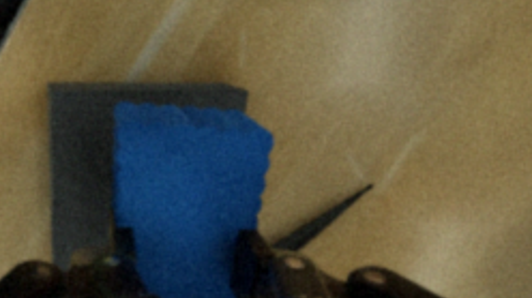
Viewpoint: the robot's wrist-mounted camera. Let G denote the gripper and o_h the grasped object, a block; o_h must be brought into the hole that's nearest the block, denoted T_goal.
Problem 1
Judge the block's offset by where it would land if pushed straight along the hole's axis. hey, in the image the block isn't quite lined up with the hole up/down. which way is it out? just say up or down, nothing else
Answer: up

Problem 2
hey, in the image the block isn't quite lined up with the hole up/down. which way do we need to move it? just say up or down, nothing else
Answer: down

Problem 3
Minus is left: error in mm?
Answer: -6.5 mm
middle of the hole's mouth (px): (162, 194)
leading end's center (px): (172, 187)
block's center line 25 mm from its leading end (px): (183, 214)
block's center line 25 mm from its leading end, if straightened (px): (196, 213)
